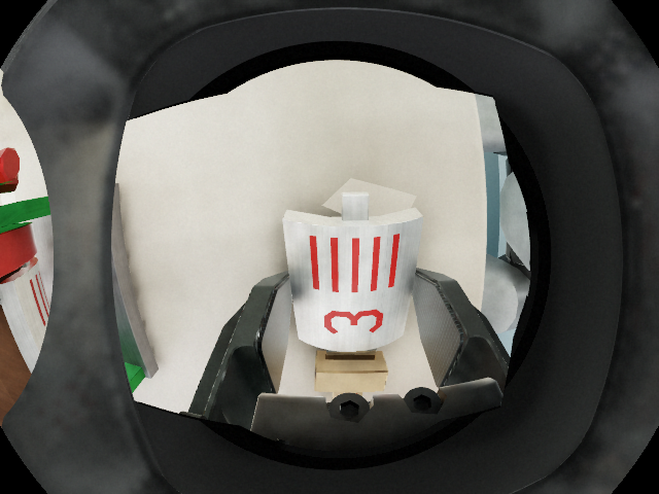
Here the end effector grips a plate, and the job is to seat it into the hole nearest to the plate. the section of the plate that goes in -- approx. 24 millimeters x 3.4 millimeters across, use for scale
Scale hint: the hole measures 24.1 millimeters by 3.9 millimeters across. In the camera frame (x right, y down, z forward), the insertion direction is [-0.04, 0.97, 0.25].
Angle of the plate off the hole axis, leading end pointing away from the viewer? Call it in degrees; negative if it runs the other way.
13
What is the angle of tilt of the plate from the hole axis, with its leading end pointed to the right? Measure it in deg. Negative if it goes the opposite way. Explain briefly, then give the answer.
Leading end at [351, 352]
50 mm back along its center line: [354, 265]
If it were straight, that would be at [360, 253]
The difference has a component of 5.2 px to the left
At about 2.56 px/mm, that's 5.2 / 2.56 = 2.0 mm
Its tail end leans asin(2.0 / 50) = 2° that way, so its leading end points to the right
Answer: 2
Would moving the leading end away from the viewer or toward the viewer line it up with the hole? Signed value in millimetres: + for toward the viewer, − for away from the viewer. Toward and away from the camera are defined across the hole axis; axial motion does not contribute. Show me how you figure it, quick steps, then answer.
Leading end at [351, 352], hole at [350, 357]
Gap along the axis ≈ 1.6 mm
Pushed straight in, it lands at [351, 354]
Its miss has a component of 2.6 px away from the viewer
Scale that way ≈ 1.24 px/mm
Offset = 2.6 / 1.24 = 2.1 mm
Answer: 2.1
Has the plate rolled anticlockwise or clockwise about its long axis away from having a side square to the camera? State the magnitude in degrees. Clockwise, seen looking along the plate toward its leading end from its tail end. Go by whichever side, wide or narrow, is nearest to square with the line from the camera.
5° anticlockwise
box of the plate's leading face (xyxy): [326, 348, 376, 355]
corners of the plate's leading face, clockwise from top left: [326, 350], [375, 348], [376, 353], [326, 355]
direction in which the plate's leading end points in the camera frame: [0.03, 0.89, 0.46]
